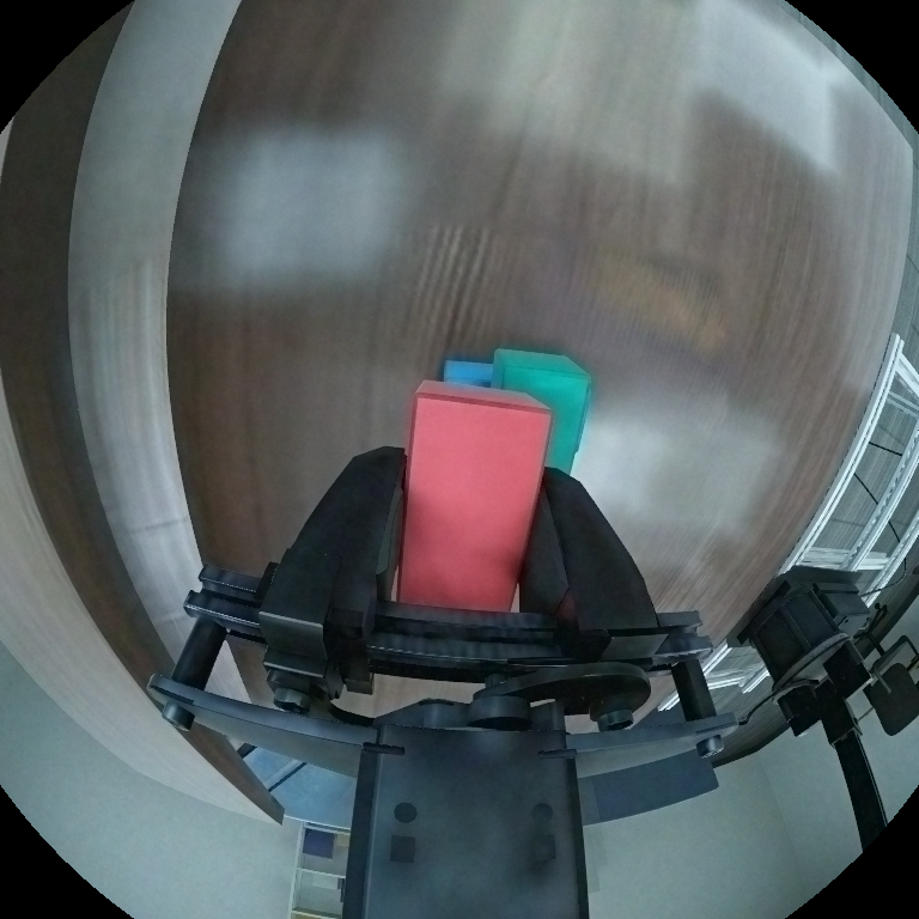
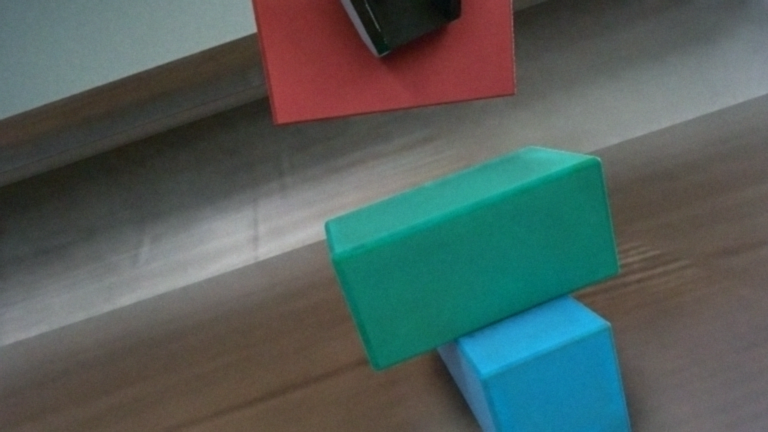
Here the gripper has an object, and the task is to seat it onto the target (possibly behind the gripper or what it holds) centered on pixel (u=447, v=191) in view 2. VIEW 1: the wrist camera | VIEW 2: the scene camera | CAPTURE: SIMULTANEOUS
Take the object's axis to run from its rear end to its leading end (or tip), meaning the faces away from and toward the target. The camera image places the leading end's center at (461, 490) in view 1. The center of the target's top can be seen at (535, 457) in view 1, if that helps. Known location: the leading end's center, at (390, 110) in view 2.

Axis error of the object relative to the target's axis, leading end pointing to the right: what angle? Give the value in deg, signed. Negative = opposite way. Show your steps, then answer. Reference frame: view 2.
Leading end at (390, 110)
10 mm back along its center line: (386, 72)
If it were straight, that would be at (379, 74)
The difference has a component of 6.9 px to the right
At about 3.7 px/mm, that's 6.9 / 3.7 = 1.9 mm
Its rear end leans asin(1.9 / 10) = 11° that way, so its leading end points to the left
Answer: -11
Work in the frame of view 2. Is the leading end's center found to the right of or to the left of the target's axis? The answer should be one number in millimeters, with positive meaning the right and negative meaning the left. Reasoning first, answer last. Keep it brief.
Leading end at (390, 110), target at (447, 191)
Gap along the axis ≈ 20.2 mm
Pushed straight on, it lands at (411, 177)
Its miss has a component of 30.2 px to the left
Scale that way ≈ 3.83 px/mm
Offset = 30.2 / 3.83 = 7.9 mm
Answer: -7.9
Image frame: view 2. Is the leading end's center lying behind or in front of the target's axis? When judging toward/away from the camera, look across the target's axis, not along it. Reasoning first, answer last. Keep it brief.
View 2: leading end at (390, 110), target at (447, 191)
View 1: leading end at (461, 490), target at (535, 457)
Let g be the gap along the axis, d the offset away from view 2's camera, and s the offset to the right in view 2
s ≈ -7.9 mm
In view 2 it looks 26.1 mm out along the axis: 0.96 g + 0.28 d + 0.01 s = 26.1
In view 1 it looks 0.5 mm out along the axis: 0.5 g - 0.59 d - 0.63 s = 0.5
Solving: g = 20.1 mm, d = 24.6 mm
Answer: behind
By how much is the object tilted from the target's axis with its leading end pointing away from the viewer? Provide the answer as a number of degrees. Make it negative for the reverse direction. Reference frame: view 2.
-3
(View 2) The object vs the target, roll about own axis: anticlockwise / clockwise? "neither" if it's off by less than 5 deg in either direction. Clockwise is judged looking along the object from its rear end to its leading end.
neither
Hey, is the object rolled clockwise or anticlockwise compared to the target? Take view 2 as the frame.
clockwise
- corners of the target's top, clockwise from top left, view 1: (504, 365), (594, 375), (557, 528), (482, 526)
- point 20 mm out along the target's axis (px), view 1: (548, 488)
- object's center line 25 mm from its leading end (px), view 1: (464, 529)
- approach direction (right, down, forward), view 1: [-0.03, -0.47, 0.88]
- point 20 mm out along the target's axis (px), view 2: (423, 108)
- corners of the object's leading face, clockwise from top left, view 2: (274, 126), (285, 123), (478, 98), (517, 94)
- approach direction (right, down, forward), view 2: [0.31, 0.91, 0.29]
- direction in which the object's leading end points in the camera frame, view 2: [0.12, 0.96, 0.25]
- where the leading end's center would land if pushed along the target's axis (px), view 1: (459, 458)
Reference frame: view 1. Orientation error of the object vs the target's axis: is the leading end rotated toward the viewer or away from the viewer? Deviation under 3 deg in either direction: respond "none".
away
